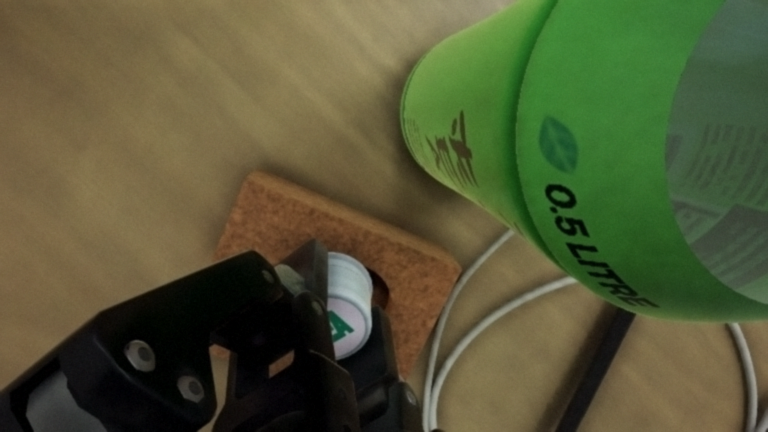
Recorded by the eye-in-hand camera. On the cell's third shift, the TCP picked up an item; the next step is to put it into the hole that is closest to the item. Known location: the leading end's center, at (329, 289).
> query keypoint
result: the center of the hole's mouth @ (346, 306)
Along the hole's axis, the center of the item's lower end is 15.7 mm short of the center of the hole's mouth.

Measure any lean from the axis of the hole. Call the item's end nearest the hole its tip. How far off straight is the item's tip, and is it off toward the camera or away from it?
13°, toward the camera
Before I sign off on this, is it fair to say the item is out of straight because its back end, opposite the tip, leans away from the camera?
Yes
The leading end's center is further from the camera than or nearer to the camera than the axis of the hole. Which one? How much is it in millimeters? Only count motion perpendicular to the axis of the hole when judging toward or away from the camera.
14.0 mm nearer
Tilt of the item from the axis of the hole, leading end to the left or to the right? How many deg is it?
0°
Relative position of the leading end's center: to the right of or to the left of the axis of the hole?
Left
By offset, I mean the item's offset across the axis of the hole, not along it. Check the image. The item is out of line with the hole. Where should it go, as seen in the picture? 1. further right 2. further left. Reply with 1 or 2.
1
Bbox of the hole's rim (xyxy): [300, 263, 392, 348]
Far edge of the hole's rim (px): (346, 348)
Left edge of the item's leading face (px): (285, 289)
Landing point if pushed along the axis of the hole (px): (330, 275)
